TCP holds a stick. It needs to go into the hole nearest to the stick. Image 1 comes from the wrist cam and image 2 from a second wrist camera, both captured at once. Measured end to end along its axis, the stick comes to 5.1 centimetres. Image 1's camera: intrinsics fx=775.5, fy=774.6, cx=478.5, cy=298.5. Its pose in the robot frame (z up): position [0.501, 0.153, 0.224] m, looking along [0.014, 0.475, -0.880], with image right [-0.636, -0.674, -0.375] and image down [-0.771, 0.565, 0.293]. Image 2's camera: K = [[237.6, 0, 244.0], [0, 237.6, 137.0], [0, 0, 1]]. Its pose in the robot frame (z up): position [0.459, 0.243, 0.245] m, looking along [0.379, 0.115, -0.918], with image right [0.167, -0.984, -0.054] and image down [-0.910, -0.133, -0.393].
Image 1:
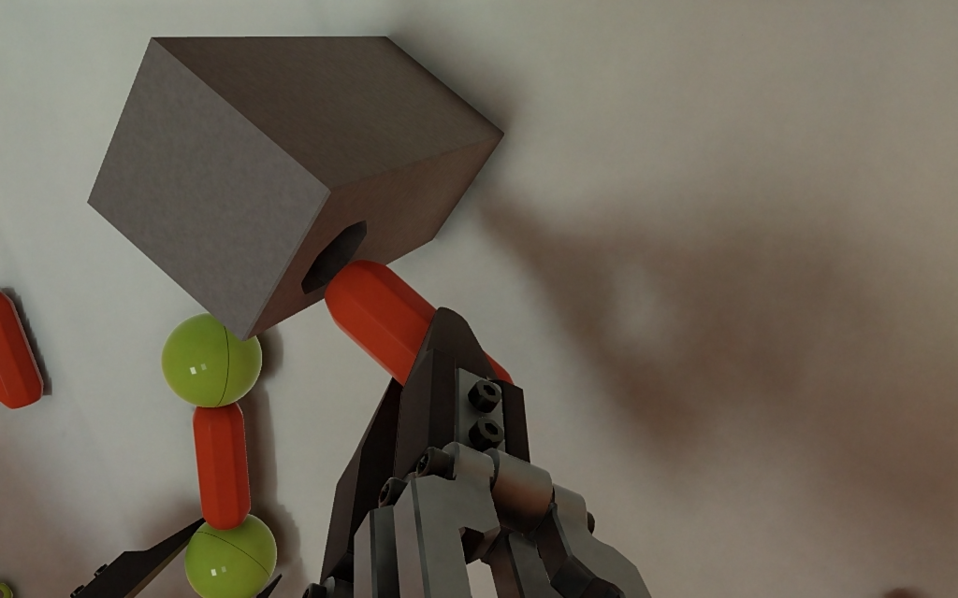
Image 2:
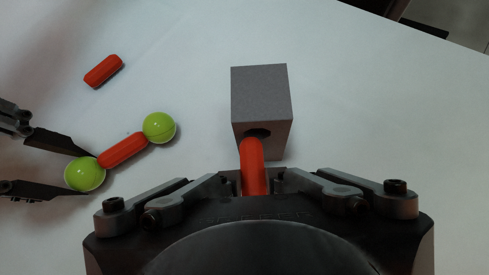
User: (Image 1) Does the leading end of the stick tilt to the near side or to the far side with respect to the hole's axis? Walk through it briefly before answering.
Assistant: If it were straight, the stick would be seen about 75° from end-on
It's seen about 72° from end-on
Its rear end leans 75 - 72 = 3° to the near side, so its leading end points to the far side
Final answer: Far side
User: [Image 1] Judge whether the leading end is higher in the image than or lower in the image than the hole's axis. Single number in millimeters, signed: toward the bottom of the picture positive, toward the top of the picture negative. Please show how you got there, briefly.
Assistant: Leading end at [342, 278], hole at [335, 257]
Gap along the axis ≈ 3.2 mm
Pushed straight in, it lands at [332, 270]
Its miss has a component of 11.4 px toward the bottom of the picture
Scale that way ≈ 4.26 px/mm
Offset = 11.4 / 4.26 = 2.7 mm
Final answer: 2.7
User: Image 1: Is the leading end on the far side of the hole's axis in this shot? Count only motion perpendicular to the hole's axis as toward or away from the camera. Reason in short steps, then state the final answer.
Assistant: Image 1: leading end at [342, 278], hole at [335, 257]
Image 2: leading end at [250, 140], hole at [257, 134]
Let g be the gap along the axis, d the offset away from image 1's camera, and s the offset downward in image 1
s ≈ 2.7 mm
In image 1 it looks 4.7 mm out along the axis: 0.96 g + 0.28 d = 4.7
In image 2 it looks -5.5 mm across the axis (right is positive): -0.56 d - 0.83 s = -5.5
Solving: g = 3.2 mm, d = 5.8 mm
Final answer: Yes
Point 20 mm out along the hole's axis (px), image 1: [399, 313]
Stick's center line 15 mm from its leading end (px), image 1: [388, 319]
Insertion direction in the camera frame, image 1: [-0.76, -0.65, 0.11]
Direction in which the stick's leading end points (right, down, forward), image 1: [-0.75, -0.64, 0.17]
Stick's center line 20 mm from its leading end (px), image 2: [252, 163]
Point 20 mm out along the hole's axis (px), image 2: [258, 158]
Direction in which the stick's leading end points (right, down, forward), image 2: [-0.05, -0.89, 0.45]
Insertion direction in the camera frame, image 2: [-0.03, -0.92, 0.39]
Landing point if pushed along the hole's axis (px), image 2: [250, 136]
